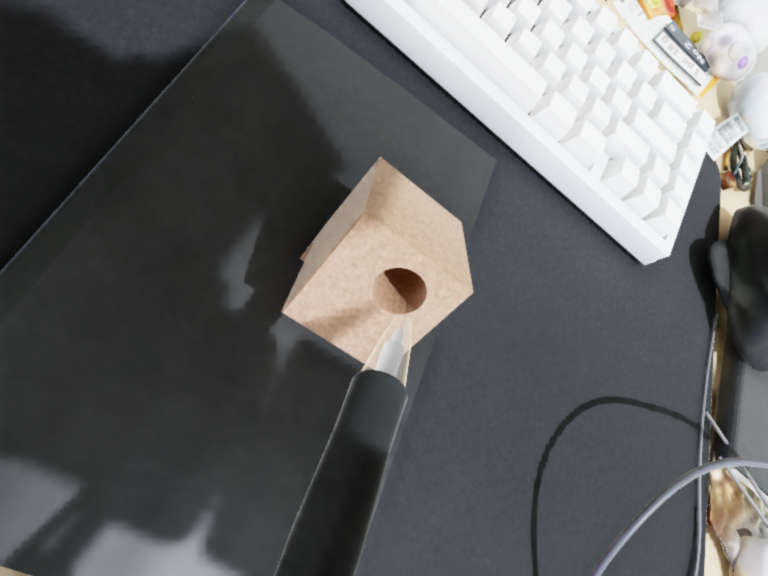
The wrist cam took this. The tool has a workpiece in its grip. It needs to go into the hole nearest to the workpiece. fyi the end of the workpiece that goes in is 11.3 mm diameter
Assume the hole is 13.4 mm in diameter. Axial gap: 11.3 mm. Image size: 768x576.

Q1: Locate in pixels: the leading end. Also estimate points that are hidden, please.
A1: x=403, y=320
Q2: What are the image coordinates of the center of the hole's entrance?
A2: x=398, y=291
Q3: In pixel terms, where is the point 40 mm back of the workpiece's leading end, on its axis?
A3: x=339, y=506
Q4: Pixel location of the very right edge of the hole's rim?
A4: x=426, y=294
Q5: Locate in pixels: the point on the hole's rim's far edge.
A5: x=397, y=314
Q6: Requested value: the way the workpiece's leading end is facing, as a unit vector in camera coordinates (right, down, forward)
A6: [0.29, -0.70, 0.66]
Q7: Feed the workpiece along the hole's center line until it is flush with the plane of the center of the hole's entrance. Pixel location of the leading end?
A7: x=405, y=292
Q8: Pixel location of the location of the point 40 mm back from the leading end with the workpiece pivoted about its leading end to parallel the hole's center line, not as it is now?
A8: x=392, y=489
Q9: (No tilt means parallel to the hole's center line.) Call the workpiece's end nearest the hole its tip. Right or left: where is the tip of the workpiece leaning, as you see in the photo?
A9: right
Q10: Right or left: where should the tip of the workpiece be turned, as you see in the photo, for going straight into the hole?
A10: left
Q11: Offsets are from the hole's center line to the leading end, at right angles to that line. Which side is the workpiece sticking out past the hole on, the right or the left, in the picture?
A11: right
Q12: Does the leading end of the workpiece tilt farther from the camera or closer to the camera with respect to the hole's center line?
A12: closer
